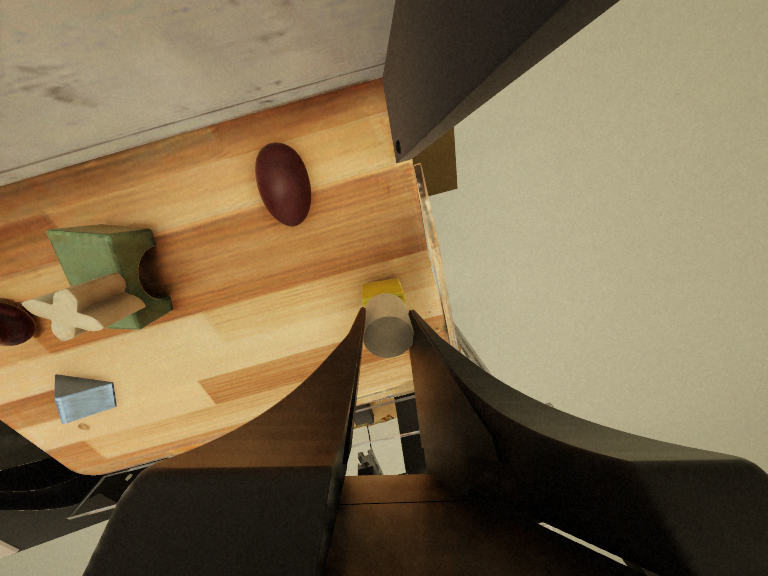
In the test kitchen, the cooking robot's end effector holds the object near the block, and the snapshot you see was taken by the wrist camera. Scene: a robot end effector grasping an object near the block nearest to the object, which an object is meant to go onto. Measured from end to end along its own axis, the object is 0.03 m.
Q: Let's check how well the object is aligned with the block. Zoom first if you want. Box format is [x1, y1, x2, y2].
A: [320, 260, 420, 360]
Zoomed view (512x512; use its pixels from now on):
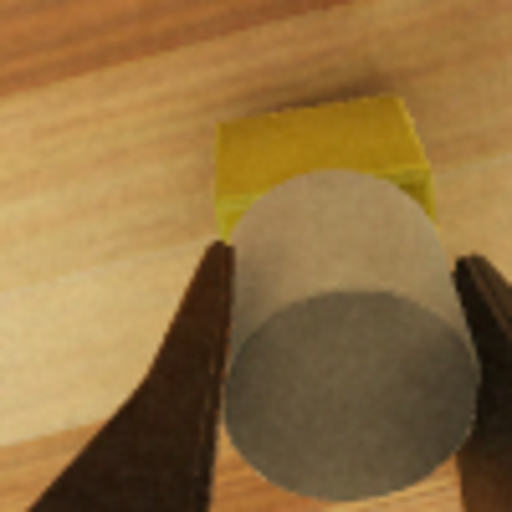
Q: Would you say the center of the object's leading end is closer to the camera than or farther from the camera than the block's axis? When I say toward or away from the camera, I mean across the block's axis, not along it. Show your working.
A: Leading end at (333, 266), block at (336, 277)
Gap along the axis ≈ 2.4 mm
Pushed straight on, it lands at (331, 257)
Its miss has a component of 20.6 px closer to the camera
Scale that way ≈ 6.51 px/mm
Offset = 20.6 / 6.51 = 3.2 mm
Final answer: Closer
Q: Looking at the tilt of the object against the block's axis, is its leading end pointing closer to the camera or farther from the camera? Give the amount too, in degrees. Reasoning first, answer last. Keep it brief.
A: If it were straight, the object would be seen about 29° from end-on
It's seen about 29° from end-on
Its rear end leans 29 - 29 = 0°
Final answer: 0°
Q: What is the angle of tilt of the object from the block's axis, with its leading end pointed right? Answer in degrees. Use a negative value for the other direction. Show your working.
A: Leading end at (333, 266)
20 mm back along its center line: (344, 350)
If it were straight, that would be at (348, 348)
The difference has a component of 4.4 px left
At about 8.59 px/mm, that's 4.4 / 8.59 = 0.5 mm
Its rear end leans asin(0.5 / 20) = 1° that way, so its leading end points right
Final answer: +1
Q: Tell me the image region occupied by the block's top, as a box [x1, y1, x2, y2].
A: [210, 165, 453, 382]
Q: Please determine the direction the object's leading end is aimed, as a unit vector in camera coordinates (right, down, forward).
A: [-0.06, -0.39, 0.92]
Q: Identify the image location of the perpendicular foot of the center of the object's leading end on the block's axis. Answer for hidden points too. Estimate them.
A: (338, 286)
